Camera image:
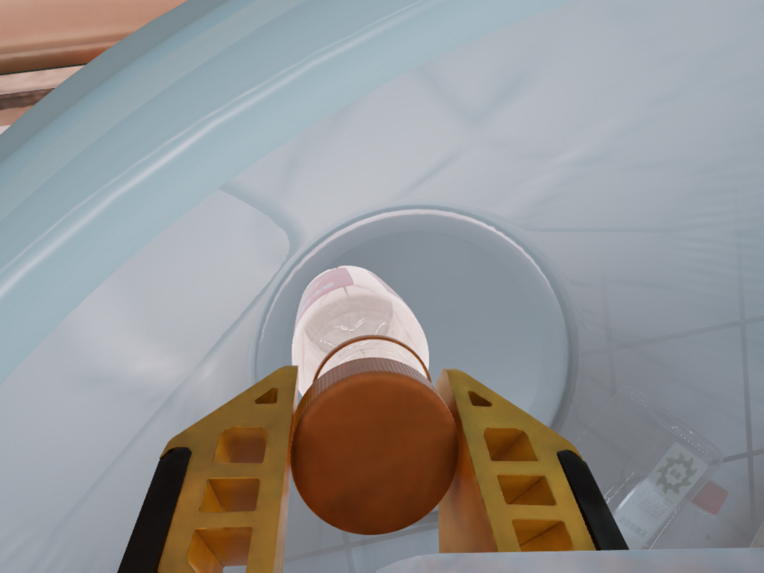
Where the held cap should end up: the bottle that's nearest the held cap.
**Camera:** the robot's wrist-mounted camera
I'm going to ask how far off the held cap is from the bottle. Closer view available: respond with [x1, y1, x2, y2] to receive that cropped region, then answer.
[210, 273, 510, 573]
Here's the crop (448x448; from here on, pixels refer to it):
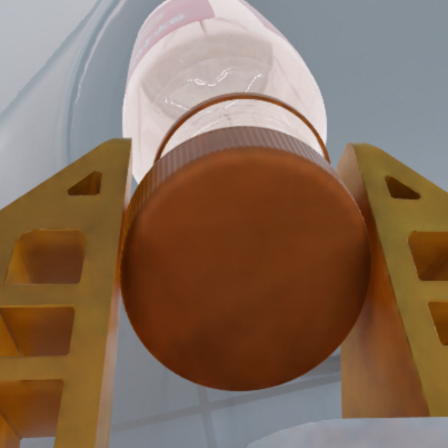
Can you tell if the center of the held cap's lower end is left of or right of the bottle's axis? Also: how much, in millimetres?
left, 3.3 mm
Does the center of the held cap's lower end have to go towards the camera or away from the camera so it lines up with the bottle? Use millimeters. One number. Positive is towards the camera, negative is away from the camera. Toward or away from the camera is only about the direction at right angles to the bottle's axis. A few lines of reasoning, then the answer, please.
Leading end at (240, 240), bottle at (249, 205)
Gap along the axis ≈ 24.6 mm
Pushed straight on, it lands at (228, 190)
Its miss has a component of 20.7 px towards the camera
Scale that way ≈ 4.66 px/mm
Offset = 20.7 / 4.66 = 4.4 mm
So: -4.4
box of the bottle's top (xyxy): [163, 122, 332, 285]
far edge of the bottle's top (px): (270, 282)
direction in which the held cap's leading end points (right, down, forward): [-0.13, -0.11, 0.99]
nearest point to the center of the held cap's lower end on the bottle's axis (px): (265, 258)
